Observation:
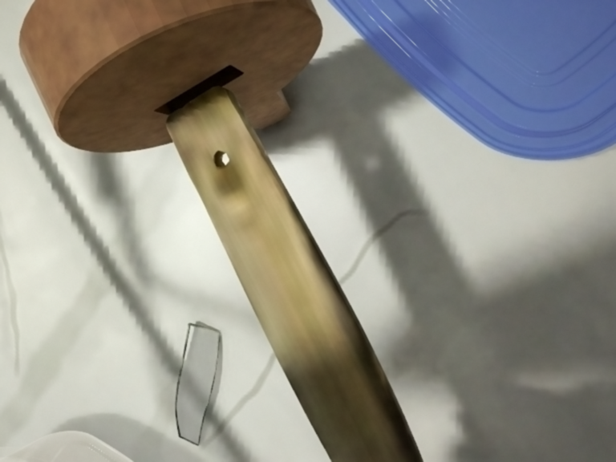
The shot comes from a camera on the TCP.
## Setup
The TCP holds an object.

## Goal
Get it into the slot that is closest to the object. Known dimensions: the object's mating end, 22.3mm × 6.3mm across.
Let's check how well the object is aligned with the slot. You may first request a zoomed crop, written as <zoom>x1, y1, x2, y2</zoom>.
<zoom>0, 30, 380, 410</zoom>
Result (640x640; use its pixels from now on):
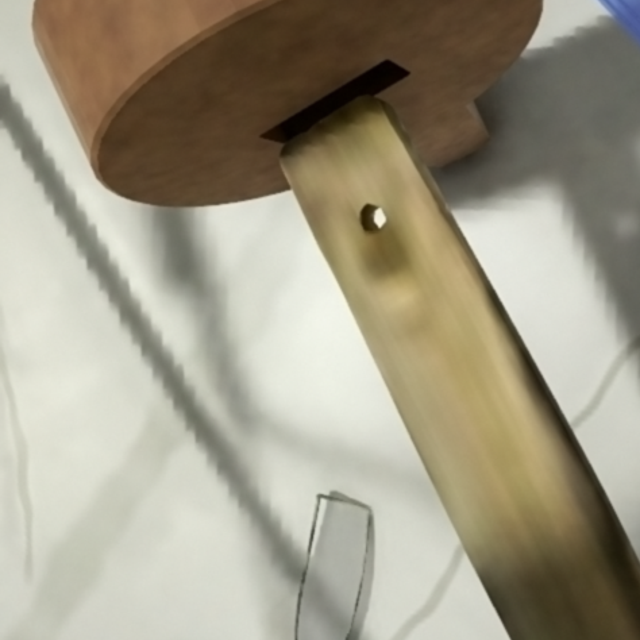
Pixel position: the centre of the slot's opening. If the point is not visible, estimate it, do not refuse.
x=335, y=104
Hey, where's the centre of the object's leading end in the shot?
x=329, y=119
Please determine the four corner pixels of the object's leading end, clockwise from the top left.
x=274, y=144, x=369, y=88, x=384, y=94, x=292, y=147
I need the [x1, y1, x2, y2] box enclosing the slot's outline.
[257, 58, 412, 145]
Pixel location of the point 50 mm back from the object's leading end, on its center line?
x=451, y=378
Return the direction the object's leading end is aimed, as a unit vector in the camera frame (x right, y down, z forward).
[-0.42, -0.91, -0.02]
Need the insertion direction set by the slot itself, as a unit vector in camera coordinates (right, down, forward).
[-0.42, -0.91, 0.00]
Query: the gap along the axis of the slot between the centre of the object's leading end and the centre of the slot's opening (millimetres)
1.8 mm
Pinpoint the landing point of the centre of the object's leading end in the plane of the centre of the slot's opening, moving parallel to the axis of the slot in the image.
x=325, y=110
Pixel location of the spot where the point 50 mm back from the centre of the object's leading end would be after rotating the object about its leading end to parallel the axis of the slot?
x=450, y=379
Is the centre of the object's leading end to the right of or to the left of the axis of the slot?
left
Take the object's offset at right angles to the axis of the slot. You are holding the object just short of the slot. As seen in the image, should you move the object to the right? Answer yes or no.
Yes
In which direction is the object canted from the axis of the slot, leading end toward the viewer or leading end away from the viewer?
toward
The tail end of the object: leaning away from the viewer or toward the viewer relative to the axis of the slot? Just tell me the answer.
away
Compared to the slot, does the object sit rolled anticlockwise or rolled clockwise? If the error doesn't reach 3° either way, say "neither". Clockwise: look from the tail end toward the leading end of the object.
neither
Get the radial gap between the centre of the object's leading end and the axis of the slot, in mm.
2.0 mm
